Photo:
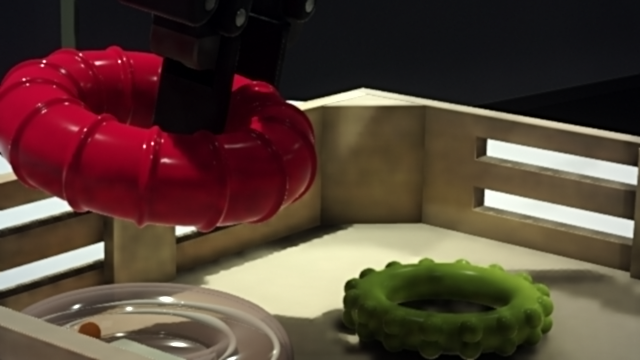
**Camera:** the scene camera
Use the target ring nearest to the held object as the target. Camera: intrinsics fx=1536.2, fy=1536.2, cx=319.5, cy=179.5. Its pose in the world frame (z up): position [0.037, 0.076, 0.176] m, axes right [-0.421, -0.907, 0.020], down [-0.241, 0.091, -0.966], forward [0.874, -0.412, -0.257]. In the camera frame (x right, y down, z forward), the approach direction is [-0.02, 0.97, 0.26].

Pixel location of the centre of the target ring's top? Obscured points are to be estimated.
[141, 321]
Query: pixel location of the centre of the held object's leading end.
[148, 177]
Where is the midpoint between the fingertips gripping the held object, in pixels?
[212, 139]
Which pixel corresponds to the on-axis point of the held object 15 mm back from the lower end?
[156, 129]
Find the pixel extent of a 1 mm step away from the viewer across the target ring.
1.2
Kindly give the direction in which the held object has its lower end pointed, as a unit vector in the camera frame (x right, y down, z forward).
[-0.19, 0.92, 0.35]
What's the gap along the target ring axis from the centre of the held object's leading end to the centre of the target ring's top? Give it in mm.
34.6 mm
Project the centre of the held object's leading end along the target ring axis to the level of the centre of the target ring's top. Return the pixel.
[149, 290]
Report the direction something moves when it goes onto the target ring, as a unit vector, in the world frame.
[0.00, 0.00, -1.00]
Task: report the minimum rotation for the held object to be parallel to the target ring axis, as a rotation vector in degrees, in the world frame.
[-6, 10, 0]
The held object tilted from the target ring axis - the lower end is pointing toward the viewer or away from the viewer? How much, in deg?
7° away
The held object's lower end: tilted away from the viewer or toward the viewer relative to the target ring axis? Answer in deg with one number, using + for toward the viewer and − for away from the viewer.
-7
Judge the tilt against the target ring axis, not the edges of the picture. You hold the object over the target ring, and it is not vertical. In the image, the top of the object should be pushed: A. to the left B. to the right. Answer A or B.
A
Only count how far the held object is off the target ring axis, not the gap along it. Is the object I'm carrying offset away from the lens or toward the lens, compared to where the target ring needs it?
It's offset away from the lens.
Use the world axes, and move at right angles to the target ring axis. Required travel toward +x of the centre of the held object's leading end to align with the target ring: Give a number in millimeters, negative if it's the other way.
-23.9
